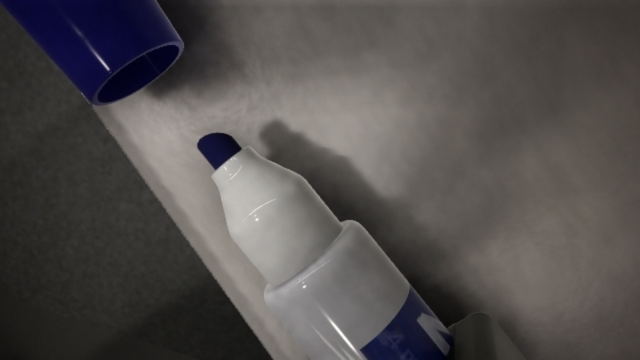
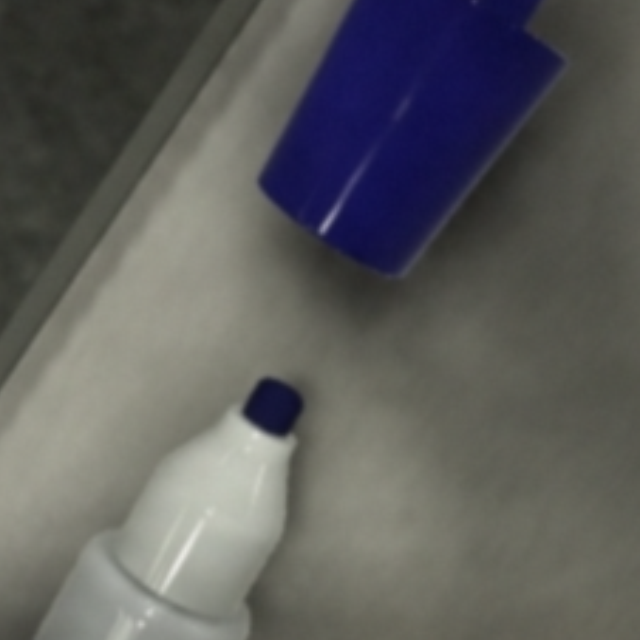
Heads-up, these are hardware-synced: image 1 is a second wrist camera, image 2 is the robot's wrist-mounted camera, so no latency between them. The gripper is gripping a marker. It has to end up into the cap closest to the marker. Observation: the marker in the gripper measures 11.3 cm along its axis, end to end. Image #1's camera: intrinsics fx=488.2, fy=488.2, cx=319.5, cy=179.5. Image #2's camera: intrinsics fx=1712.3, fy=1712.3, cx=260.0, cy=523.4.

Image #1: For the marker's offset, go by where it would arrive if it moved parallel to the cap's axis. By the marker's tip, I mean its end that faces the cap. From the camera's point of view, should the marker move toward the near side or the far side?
Toward the far side.

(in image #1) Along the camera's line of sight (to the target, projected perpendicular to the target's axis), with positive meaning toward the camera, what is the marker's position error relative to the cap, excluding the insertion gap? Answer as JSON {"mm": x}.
{"mm": 5}

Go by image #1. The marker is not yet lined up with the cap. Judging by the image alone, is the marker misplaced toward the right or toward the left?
Toward the right

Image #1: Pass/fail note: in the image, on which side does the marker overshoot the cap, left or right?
Right

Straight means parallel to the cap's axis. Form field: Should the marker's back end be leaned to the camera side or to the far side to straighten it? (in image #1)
The back end should be leaned 3° to the far side.

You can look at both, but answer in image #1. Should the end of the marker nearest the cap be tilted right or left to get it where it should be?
right

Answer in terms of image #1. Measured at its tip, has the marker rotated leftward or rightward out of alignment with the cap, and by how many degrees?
Leftward, 2°
